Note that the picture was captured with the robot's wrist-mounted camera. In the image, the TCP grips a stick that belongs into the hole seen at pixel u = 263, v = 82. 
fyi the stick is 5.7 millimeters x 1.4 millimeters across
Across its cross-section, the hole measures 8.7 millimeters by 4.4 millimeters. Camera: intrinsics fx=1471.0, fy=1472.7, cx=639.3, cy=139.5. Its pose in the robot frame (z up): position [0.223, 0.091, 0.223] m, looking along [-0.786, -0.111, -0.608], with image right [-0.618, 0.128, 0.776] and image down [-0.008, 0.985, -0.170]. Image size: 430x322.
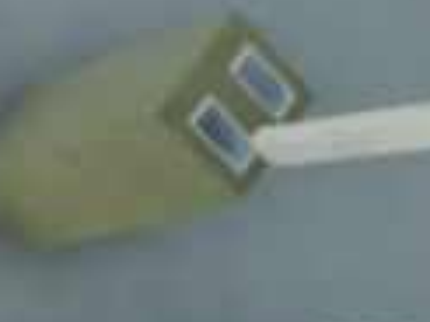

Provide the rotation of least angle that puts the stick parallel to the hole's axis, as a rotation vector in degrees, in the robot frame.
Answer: [5, -5, 0]
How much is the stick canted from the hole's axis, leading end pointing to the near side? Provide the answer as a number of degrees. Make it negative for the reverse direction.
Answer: -6
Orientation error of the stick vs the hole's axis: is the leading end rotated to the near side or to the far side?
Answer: Far side
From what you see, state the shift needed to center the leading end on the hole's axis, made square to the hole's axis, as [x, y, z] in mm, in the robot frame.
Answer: [-8.5, -11.0, 0.0]
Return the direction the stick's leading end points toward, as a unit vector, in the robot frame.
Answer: [-0.09, -0.09, -0.99]
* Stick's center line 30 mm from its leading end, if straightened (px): [412, 107]
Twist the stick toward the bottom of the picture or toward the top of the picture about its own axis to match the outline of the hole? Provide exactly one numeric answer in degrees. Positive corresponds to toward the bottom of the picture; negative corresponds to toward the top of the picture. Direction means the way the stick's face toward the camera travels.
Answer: 0
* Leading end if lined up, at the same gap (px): [301, 70]
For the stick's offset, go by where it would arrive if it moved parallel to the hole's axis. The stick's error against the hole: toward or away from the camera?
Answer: Toward
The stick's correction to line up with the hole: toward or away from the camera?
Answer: Away
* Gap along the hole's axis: 9 mm
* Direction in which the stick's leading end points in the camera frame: [-0.72, 0.08, 0.68]
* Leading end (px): [259, 148]
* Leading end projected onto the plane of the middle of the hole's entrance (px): [221, 158]
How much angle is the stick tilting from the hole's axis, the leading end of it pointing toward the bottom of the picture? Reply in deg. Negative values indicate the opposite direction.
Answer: -4
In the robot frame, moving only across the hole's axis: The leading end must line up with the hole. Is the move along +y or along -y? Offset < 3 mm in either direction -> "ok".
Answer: -y
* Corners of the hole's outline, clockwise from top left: [251, 50], [290, 93], [275, 114], [235, 71]
